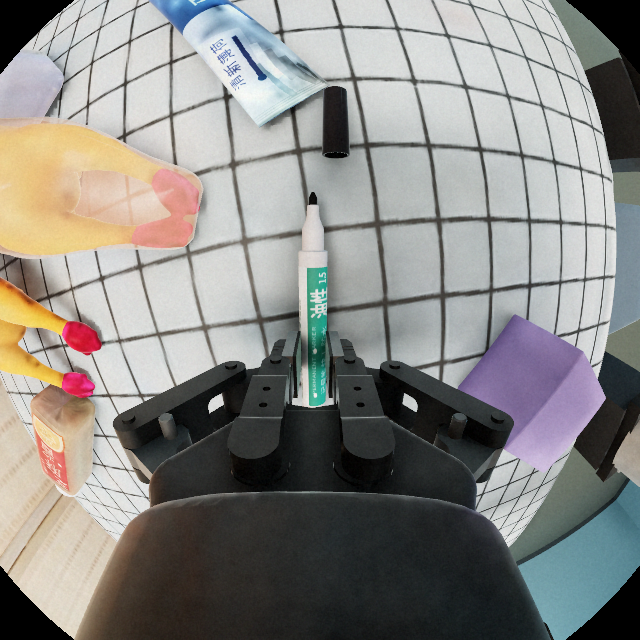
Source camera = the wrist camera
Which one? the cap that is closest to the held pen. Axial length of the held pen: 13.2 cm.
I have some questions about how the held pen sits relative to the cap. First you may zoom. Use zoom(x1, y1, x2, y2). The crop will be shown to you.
zoom(260, 110, 380, 230)
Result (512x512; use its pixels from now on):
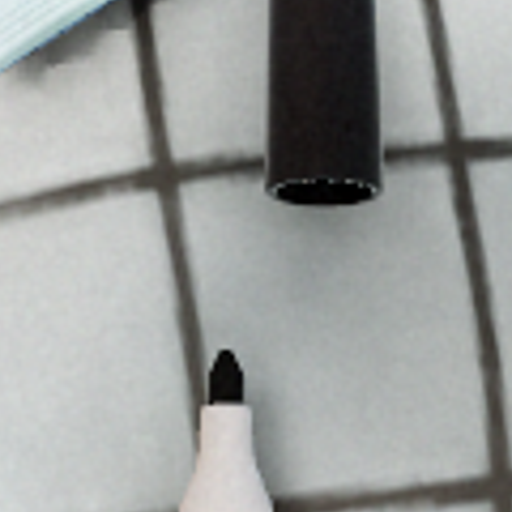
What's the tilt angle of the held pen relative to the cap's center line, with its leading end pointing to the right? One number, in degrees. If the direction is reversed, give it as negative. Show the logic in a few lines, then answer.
Leading end at [226, 350]
10 mm back along its center line: [226, 429]
If it were straight, that would be at [226, 429]
The difference has a component of 0.4 px to the left
At about 8.19 px/mm, that's 0.4 / 8.19 = 0.0 mm
Its back end leans asin(0.0 / 10) = 0° that way
=> 0
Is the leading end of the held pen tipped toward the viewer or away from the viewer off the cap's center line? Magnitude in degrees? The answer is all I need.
1° away
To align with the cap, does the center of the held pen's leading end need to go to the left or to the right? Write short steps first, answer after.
Leading end at [226, 350], cap at [324, 193]
Gap along the axis ≈ 21.4 mm
Pushed straight in, it lands at [225, 187]
Its miss has a component of 98.6 px to the left
Scale that way ≈ 8.1 px/mm
Offset = 98.6 / 8.1 = 12.2 mm
=> right
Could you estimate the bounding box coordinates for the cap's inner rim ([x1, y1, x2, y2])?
[276, 180, 372, 205]
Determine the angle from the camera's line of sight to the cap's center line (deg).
74
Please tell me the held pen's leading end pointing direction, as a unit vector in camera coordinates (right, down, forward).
[0.00, -0.96, -0.29]
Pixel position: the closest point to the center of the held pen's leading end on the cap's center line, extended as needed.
[325, 353]
